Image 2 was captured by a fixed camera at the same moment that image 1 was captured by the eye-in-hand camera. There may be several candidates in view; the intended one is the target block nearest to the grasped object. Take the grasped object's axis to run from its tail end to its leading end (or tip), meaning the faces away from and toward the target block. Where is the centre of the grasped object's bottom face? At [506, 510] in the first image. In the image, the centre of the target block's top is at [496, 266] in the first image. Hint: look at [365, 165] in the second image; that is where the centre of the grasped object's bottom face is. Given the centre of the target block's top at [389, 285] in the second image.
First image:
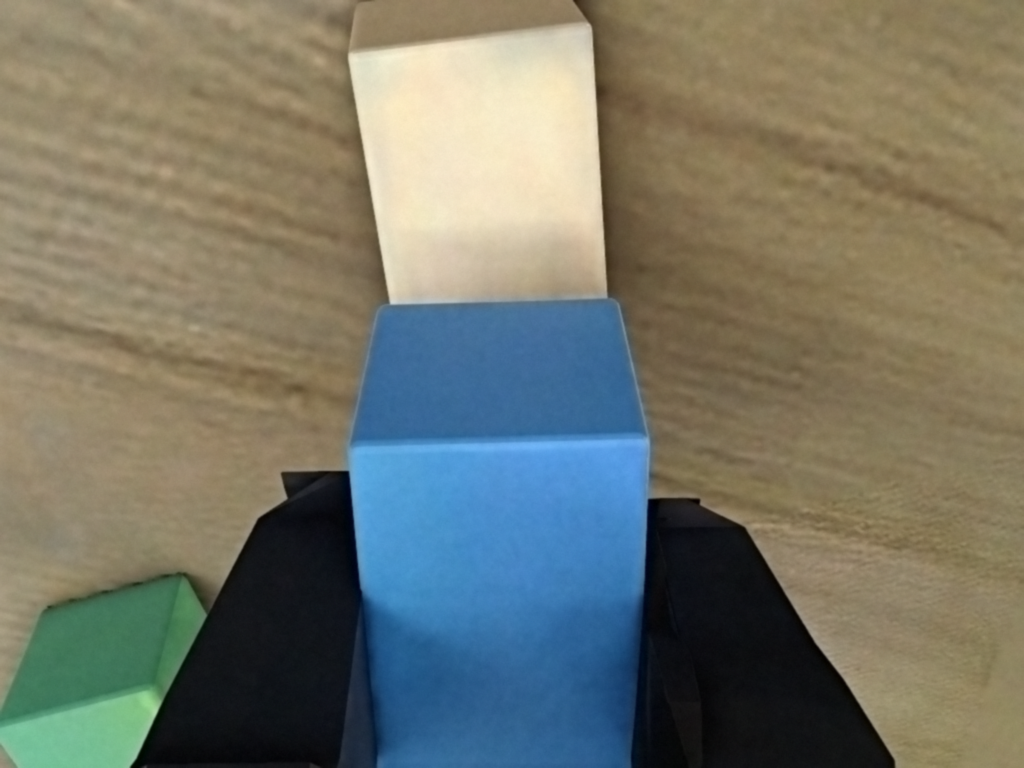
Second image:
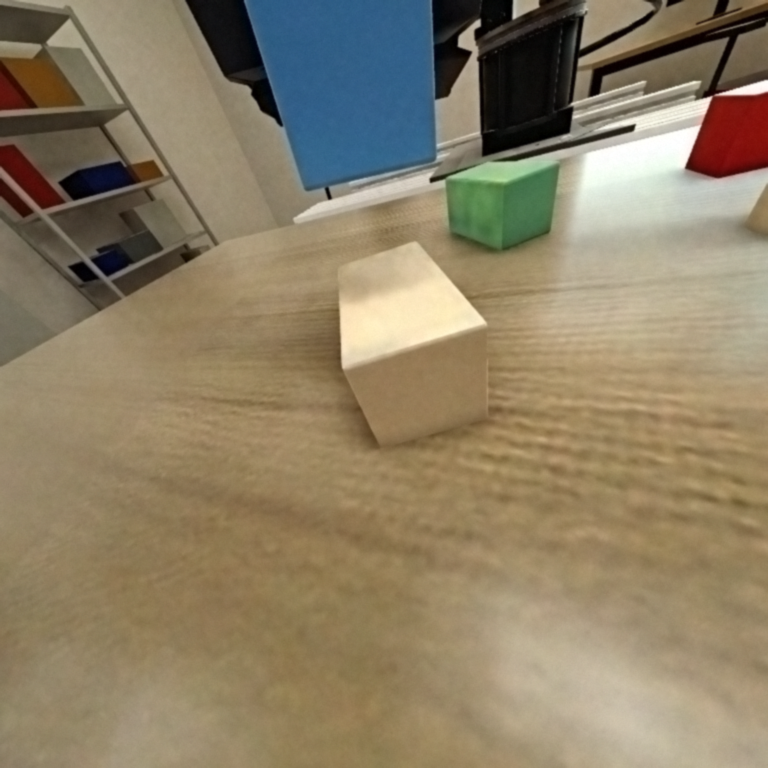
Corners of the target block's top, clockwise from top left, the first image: [343, 50], [594, 20], [618, 440], [415, 467]
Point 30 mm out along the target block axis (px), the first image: [518, 378]
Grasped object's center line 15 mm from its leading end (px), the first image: [507, 591]
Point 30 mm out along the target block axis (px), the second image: [353, 143]
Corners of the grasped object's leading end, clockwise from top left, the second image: [296, 194], [326, 166], [405, 148], [438, 162]
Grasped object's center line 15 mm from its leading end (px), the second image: [351, 84]
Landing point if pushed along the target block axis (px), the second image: [388, 257]
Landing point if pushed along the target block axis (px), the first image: [490, 406]
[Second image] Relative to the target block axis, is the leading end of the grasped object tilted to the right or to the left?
Left
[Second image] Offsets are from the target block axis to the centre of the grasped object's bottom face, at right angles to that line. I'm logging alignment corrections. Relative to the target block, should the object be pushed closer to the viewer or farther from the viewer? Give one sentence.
It should be pushed closer to the viewer.
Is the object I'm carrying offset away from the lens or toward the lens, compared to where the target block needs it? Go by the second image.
It's offset away from the lens.
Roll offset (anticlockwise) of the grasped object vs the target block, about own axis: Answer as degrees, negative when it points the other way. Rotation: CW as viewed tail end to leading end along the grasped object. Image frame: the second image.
-5
